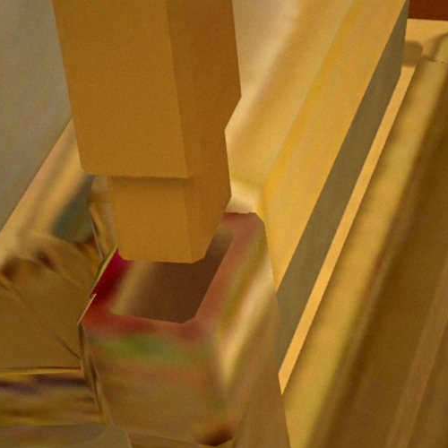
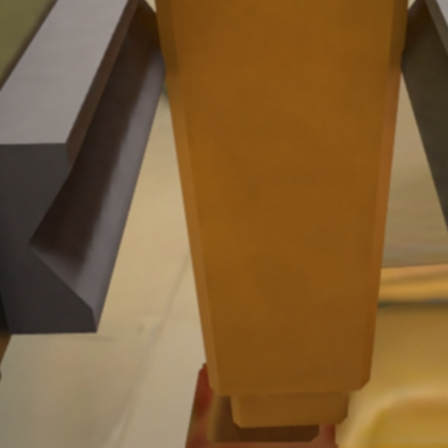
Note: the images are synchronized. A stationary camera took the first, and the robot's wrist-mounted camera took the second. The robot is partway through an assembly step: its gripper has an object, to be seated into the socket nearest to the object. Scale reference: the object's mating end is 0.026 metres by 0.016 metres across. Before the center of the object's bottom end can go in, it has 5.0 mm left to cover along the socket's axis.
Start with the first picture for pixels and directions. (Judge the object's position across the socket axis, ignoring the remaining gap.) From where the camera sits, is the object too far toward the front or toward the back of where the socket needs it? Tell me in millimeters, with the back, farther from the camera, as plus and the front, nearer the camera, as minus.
+6.5 mm
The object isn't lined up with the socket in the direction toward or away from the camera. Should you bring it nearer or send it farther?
Nearer
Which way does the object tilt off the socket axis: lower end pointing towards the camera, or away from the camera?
towards
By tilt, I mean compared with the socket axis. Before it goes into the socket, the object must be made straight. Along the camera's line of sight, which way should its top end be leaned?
Toward the camera
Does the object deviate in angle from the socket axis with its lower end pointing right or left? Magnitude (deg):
4 degrees left
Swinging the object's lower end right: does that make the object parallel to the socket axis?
yes
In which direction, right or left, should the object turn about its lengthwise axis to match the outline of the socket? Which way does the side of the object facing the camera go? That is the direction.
left
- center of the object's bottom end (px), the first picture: (176, 224)
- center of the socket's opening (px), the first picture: (173, 268)
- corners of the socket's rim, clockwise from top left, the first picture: (157, 217), (239, 226), (191, 325), (103, 313)
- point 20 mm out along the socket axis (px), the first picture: (154, 185)
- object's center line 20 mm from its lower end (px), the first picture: (164, 128)
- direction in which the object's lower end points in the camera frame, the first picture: [0.09, 0.83, 0.55]
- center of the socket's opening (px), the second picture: (264, 408)
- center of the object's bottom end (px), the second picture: (289, 393)
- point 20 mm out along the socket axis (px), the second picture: (246, 363)
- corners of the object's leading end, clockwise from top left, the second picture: (234, 364), (342, 361), (348, 423), (233, 427)
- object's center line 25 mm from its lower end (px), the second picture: (288, 333)
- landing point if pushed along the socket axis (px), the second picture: (293, 404)
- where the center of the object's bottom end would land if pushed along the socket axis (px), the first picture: (181, 244)
